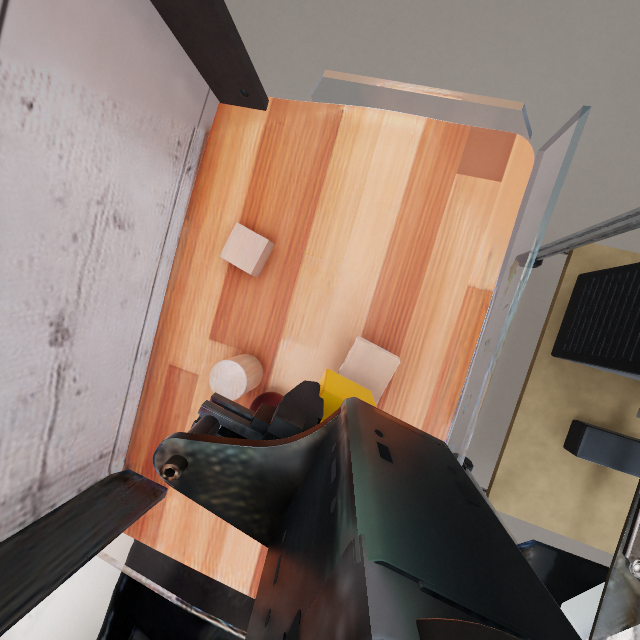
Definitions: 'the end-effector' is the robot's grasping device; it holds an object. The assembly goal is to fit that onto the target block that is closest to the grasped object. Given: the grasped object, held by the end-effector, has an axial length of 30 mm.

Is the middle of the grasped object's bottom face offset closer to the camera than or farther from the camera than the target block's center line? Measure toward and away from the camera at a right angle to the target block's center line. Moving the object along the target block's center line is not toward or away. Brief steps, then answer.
Leading end at (336, 401), target block at (354, 393)
Gap along the axis ≈ 15.4 mm
Pushed straight on, it lands at (339, 393)
Its miss has a component of 4.6 px farther from the camera
Scale that way ≈ 1.64 px/mm
Offset = 4.6 / 1.64 = 2.8 mm
So: Farther
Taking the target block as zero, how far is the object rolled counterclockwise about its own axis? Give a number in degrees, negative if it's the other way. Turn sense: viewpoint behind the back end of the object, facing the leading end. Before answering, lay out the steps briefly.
Across its leading end, its midline runs from (314, 390) to (358, 413)
Matched to the target block, that would run from (314, 390) to (358, 412)
So it's rolled about 1° clockwise
So: -1
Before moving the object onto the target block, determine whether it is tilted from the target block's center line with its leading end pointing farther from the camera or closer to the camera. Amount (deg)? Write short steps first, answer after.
If it were straight, the object would be seen about 19° from end-on
It's seen about 25° from end-on
Its back end leans 25 - 19 = 6° farther from the camera, so its leading end points closer to the camera
So: 6° closer
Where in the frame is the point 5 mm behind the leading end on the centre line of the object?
(336, 405)
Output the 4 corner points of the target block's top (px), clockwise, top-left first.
(356, 337), (401, 361), (352, 448), (310, 423)
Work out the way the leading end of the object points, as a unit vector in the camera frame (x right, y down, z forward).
[0.06, -0.14, 0.99]
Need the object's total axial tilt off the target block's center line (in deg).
10
